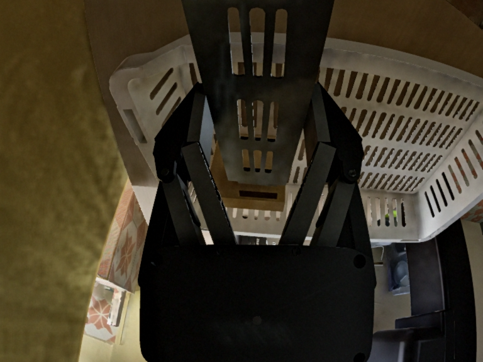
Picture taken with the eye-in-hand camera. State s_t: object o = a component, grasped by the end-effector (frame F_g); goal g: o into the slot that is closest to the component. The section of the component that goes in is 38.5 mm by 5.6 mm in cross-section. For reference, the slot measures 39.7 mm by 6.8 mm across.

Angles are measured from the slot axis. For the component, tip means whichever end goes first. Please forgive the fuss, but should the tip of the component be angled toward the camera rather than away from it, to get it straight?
Yes
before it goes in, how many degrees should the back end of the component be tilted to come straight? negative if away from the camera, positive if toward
-11°
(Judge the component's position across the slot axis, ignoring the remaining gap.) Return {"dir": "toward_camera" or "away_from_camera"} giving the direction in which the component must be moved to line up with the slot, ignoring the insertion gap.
{"dir": "toward_camera"}
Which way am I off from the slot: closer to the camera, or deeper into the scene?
Deeper into the scene.
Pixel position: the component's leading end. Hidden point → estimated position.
(257, 182)
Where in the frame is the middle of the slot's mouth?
(258, 194)
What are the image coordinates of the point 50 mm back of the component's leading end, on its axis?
(258, 159)
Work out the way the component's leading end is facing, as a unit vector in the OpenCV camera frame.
[0.05, 0.37, 0.93]
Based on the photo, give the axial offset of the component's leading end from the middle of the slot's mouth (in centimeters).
1.57 cm
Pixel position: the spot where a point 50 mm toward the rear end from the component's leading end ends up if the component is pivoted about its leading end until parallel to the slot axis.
(258, 148)
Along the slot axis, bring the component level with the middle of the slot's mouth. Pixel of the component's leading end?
(257, 190)
